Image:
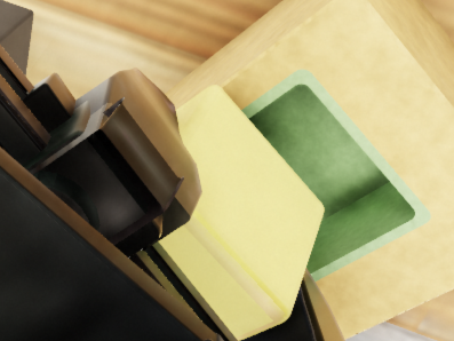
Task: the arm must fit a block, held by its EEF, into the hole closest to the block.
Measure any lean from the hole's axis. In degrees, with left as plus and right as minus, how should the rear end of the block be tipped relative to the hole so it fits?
-3°
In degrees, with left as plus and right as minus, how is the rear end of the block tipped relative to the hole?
+3°
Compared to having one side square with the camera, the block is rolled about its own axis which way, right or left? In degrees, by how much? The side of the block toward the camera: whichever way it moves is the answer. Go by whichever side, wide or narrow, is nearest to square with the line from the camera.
Right, 25°
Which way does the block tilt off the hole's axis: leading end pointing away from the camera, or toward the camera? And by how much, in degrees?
Toward, 4°
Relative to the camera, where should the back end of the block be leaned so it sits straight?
Toward the camera
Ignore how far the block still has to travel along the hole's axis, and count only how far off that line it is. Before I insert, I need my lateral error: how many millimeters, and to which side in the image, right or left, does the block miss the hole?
13.8 mm, left
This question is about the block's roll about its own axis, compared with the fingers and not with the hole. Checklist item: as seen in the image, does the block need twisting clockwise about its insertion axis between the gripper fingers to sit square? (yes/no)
Yes
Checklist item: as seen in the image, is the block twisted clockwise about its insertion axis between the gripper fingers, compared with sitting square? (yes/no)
No
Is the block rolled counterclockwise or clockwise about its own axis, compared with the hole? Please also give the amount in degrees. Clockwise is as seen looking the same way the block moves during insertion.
Clockwise, 1°
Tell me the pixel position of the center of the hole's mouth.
(292, 193)
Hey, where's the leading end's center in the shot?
(216, 179)
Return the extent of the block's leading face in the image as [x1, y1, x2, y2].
[110, 77, 329, 265]
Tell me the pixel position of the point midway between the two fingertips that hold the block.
(194, 213)
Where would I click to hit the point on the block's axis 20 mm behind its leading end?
(179, 247)
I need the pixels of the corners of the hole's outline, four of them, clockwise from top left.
(172, 172), (303, 80), (419, 215), (283, 288)
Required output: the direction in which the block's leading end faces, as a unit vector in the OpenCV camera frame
[0.31, -0.56, 0.77]
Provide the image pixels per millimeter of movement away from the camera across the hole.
4.6
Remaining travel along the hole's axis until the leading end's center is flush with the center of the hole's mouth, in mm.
1.5 mm
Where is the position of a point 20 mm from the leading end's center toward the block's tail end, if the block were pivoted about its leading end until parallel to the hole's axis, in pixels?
(187, 244)
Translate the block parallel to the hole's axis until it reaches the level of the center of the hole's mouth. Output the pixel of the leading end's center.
(218, 175)
